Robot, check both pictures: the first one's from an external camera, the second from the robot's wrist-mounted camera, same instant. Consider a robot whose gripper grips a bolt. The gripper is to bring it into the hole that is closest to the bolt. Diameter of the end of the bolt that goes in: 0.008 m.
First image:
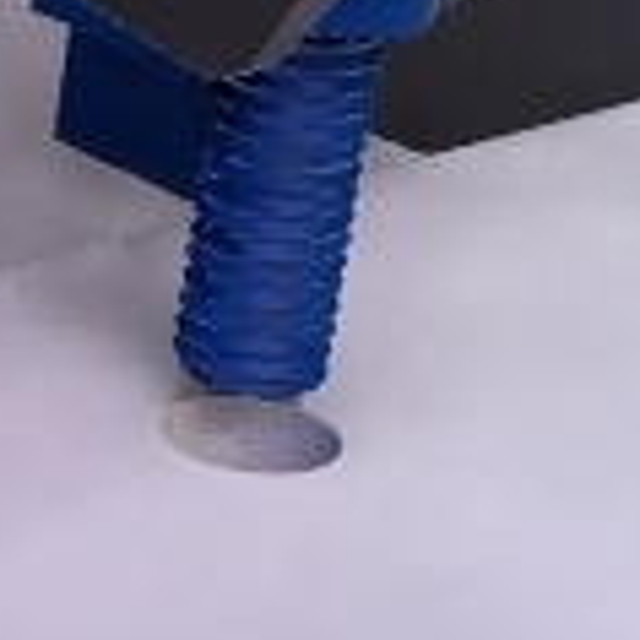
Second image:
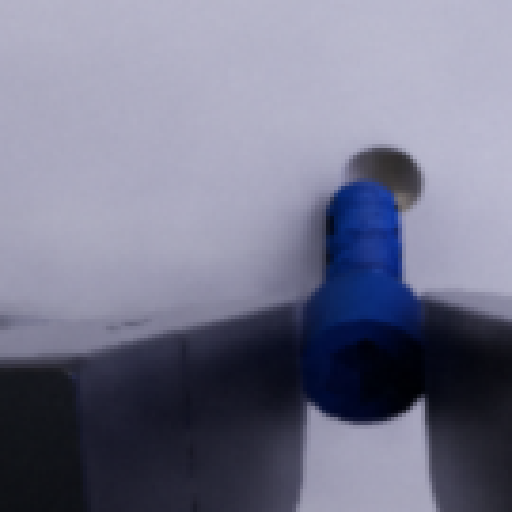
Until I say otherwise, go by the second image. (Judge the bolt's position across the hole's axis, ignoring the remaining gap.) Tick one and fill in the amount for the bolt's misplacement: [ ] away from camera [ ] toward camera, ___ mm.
Away from camera, 2.1 mm

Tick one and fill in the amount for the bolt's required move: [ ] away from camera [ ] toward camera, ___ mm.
Toward camera, 2.1 mm

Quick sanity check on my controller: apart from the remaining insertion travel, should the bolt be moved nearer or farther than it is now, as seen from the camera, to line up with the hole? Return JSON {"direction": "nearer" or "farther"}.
{"direction": "nearer"}

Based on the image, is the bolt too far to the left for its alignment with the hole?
Yes

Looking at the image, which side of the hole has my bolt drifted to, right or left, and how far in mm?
Left, 2.0 mm

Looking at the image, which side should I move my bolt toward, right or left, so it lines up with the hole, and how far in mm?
Right, 2.0 mm
